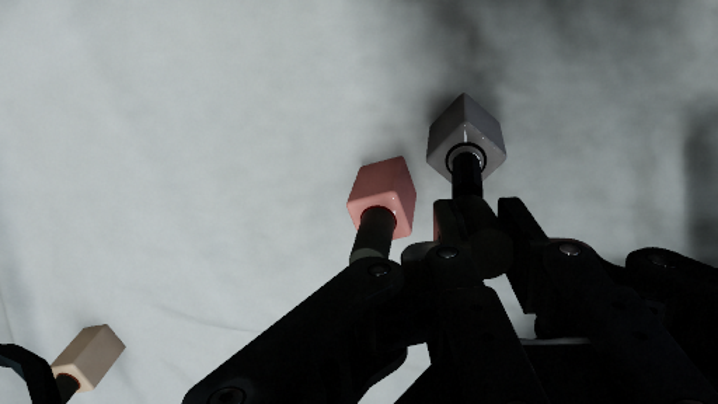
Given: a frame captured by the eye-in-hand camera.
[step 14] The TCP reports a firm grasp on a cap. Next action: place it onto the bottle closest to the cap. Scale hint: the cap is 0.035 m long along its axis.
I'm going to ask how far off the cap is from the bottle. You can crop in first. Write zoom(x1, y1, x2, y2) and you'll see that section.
zoom(370, 130, 560, 320)
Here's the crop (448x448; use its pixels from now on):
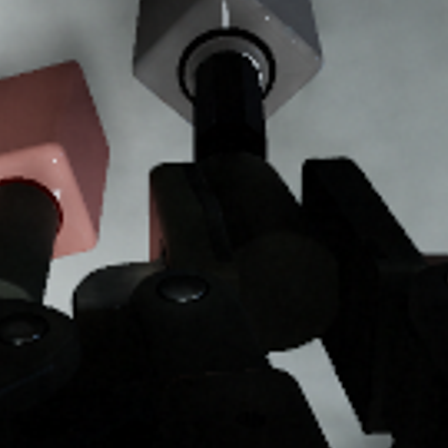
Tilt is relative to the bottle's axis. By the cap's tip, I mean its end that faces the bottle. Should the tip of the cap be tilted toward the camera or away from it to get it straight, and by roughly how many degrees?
Toward the camera, 11°
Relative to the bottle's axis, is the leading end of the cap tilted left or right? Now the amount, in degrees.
left, 9 degrees
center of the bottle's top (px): [230, 154]
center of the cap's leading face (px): [231, 202]
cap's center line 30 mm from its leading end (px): [270, 279]
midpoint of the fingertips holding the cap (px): [247, 222]
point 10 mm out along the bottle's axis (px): [231, 185]
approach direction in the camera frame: [0.16, -0.49, 0.86]
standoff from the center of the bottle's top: 16 mm
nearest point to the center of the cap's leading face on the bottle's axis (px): [232, 203]
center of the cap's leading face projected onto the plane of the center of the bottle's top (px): [229, 154]
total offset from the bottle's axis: 0 mm
